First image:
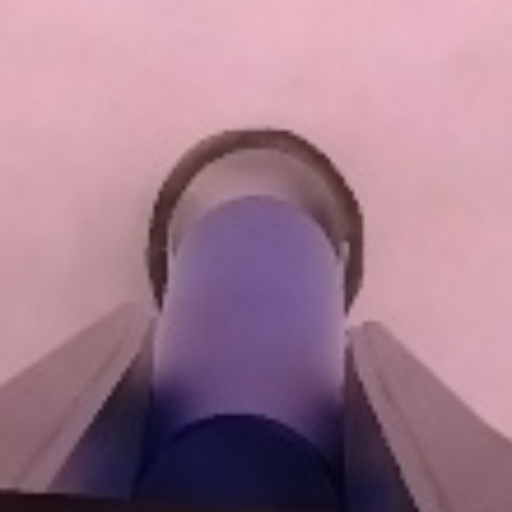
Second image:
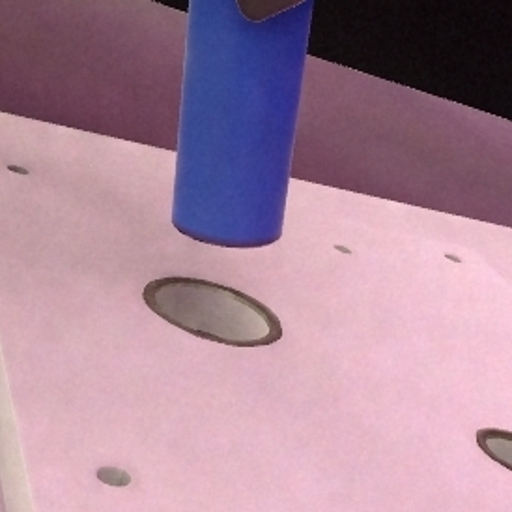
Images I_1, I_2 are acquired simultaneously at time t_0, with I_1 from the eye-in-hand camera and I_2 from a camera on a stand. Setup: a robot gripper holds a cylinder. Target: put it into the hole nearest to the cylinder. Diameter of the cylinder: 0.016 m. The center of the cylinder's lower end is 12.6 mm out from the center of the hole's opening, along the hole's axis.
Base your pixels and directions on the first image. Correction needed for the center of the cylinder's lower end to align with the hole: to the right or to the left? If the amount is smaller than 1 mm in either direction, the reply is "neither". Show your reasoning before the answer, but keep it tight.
Leading end at (255, 288), hole at (257, 248)
Gap along the axis ≈ 12.6 mm
Pushed straight in, it lands at (255, 267)
Its miss has a component of 1.3 px to the left
Scale that way ≈ 10.15 px/mm
Offset = 1.3 / 10.15 = 0.1 mm
So: neither

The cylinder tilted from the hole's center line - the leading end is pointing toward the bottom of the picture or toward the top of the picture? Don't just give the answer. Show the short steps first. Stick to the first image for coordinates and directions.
Leading end at (255, 288)
30 mm back along its center line: (245, 427)
If it were straight, that would be at (254, 349)
The difference has a component of 78.7 px toward the bottom of the picture
At about 15.2 px/mm, that's 78.7 / 15.2 = 5.2 mm
Its rear end leans asin(5.2 / 30) = 10° that way, so its leading end points toward the top of the picture
So: up

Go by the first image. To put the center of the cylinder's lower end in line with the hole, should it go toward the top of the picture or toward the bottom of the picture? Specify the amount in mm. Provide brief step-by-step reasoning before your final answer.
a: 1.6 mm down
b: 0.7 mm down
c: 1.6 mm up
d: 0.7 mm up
Leading end at (255, 288), hole at (257, 248)
Gap along the axis ≈ 12.6 mm
Pushed straight in, it lands at (255, 267)
Its miss has a component of 19.0 px toward the bottom of the picture
Scale that way ≈ 11.53 px/mm
Offset = 19.0 / 11.53 = 1.6 mm
So: c

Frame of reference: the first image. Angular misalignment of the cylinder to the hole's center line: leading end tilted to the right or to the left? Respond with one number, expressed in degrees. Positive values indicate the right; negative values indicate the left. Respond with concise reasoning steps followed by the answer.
Leading end at (255, 288)
30 mm back along its center line: (245, 427)
If it were straight, that would be at (254, 349)
The difference has a component of 8.1 px to the left
At about 13.07 px/mm, that's 8.1 / 13.07 = 0.6 mm
Its rear end leans asin(0.6 / 30) = 1° that way, so its leading end points to the right
So: 1
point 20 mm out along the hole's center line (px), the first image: (256, 280)
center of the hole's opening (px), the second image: (213, 310)
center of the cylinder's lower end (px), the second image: (226, 229)
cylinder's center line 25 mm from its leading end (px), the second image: (246, 47)
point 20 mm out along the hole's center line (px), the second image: (252, 184)
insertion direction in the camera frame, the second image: [-0.32, 0.82, 0.47]
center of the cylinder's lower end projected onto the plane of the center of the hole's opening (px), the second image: (203, 307)

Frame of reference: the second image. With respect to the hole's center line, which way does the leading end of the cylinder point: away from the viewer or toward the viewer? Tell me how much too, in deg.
0 degrees
